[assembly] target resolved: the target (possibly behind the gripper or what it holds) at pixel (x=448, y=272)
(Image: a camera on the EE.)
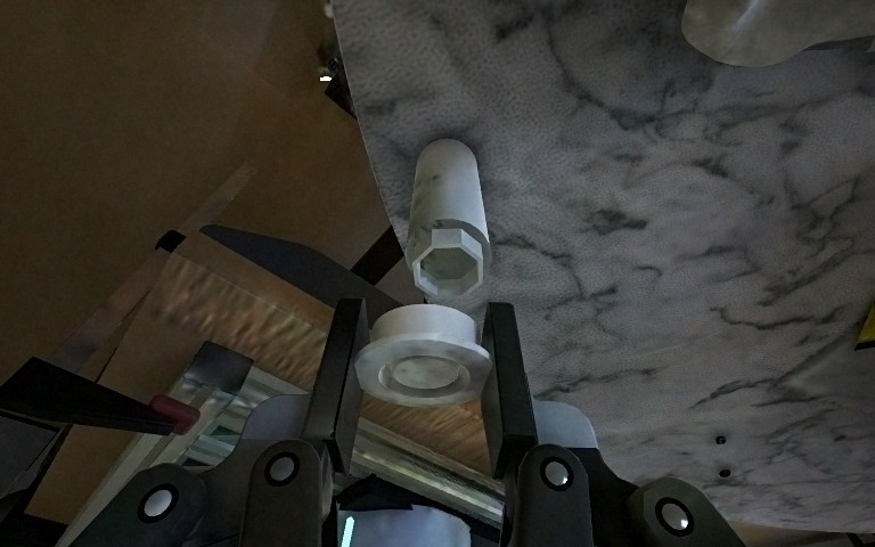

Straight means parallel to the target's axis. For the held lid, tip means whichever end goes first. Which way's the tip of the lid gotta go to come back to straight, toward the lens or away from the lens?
Away
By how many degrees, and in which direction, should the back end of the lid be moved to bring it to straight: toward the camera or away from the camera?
11.2°, toward the camera
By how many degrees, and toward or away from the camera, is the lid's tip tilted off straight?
11.2 degrees, toward the camera.
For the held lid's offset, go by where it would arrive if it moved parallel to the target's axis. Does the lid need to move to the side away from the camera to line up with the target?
No
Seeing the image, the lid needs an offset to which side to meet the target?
The right
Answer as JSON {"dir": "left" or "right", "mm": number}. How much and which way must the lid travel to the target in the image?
{"dir": "right", "mm": 6.0}
